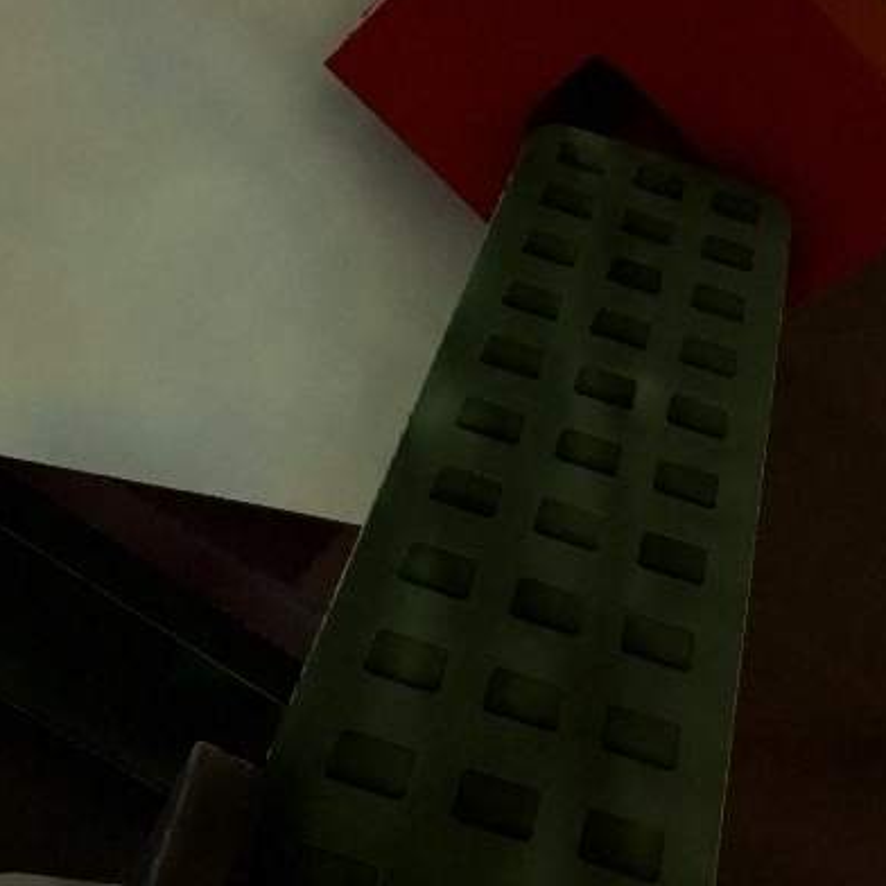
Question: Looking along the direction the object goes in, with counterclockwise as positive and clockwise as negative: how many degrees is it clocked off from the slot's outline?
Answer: 29.7°
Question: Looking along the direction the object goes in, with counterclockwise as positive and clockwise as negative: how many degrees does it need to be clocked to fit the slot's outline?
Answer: -29.7°
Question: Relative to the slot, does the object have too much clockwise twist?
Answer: No.
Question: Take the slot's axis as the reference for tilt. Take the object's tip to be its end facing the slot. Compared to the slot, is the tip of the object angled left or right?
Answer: Left.
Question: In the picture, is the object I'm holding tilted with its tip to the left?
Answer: Yes
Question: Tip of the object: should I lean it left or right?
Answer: Right.
